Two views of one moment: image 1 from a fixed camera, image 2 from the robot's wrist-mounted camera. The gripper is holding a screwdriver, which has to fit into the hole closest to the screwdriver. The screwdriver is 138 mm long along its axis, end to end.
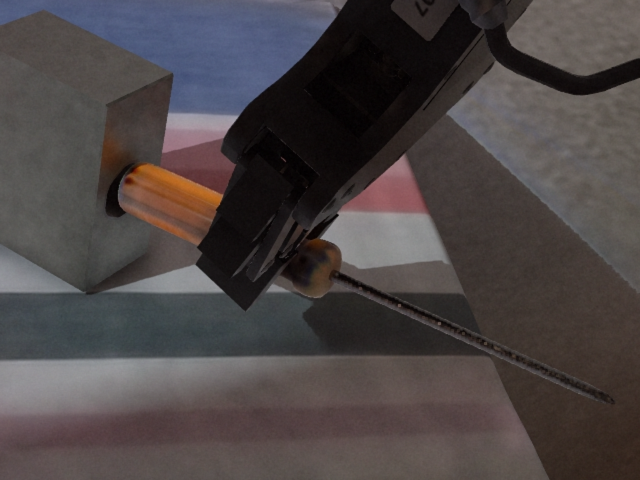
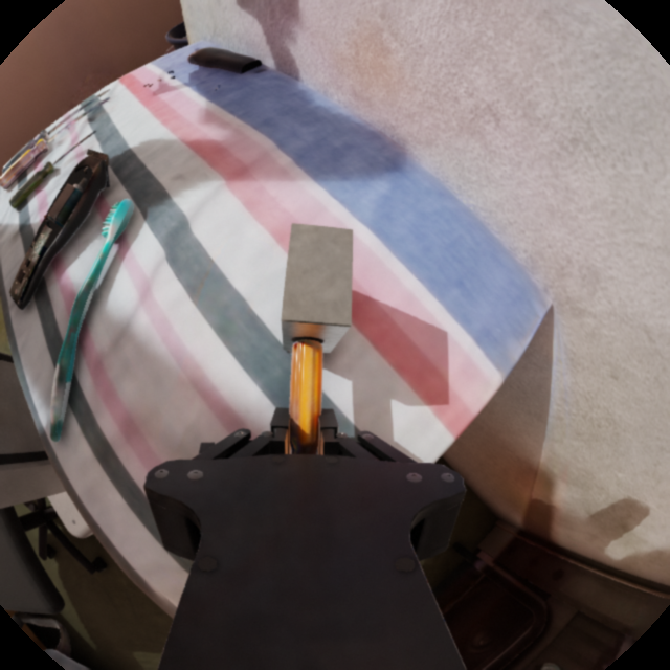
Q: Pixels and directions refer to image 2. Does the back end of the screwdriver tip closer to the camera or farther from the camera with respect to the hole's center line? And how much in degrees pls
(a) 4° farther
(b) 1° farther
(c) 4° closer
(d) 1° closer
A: c

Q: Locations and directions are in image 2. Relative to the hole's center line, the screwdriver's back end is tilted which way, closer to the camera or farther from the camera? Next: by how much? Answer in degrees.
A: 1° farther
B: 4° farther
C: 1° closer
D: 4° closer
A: D

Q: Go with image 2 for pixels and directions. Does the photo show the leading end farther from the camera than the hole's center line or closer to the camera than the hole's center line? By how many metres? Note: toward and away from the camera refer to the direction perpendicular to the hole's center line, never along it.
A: Closer, 0.003 m

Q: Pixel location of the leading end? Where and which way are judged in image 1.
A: (128, 183)

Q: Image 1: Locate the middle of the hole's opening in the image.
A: (125, 190)

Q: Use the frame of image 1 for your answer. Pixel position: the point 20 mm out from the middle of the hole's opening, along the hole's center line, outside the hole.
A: (184, 222)

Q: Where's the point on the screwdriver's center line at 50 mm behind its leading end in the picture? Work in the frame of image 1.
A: (287, 254)

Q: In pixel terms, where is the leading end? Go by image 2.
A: (307, 341)

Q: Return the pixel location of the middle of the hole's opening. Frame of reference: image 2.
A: (307, 340)

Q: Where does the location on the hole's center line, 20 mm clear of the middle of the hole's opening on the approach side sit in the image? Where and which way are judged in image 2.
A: (305, 381)

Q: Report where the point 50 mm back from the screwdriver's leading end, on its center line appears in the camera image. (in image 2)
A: (304, 448)

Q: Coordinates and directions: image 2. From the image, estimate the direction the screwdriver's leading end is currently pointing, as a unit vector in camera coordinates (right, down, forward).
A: [0.02, -0.95, 0.31]

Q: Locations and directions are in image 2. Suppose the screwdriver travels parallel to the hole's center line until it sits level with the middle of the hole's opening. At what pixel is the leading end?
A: (307, 339)

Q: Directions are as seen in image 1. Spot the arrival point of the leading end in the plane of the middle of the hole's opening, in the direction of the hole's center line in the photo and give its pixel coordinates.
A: (126, 181)
